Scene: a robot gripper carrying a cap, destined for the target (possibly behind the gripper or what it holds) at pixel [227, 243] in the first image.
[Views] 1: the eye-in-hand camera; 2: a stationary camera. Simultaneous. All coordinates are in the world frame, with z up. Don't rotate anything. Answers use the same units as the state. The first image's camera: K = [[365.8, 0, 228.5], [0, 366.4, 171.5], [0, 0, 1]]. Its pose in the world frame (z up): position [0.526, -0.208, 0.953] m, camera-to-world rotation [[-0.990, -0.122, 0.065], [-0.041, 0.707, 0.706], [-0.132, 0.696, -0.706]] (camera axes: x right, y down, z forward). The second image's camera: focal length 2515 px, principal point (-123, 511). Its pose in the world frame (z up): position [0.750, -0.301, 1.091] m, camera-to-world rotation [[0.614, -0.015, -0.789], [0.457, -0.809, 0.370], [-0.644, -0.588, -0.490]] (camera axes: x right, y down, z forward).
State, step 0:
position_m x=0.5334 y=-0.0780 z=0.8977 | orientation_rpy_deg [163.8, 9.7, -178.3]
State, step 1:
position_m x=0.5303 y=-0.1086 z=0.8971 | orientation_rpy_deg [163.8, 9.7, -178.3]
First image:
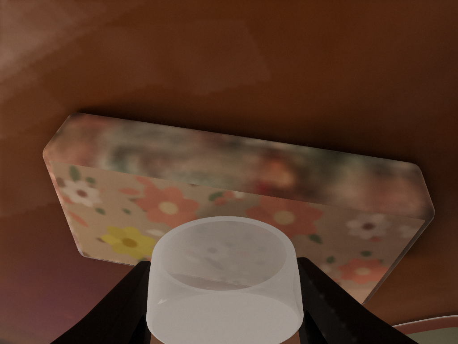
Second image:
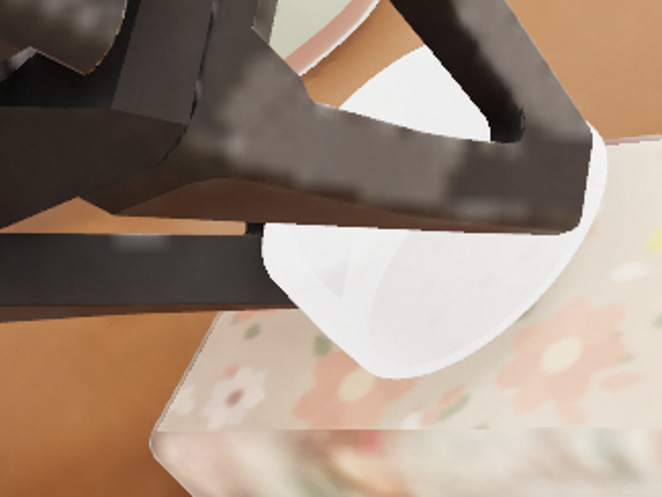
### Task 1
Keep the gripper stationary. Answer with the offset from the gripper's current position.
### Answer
x=0.0000 y=0.0000 z=0.0000
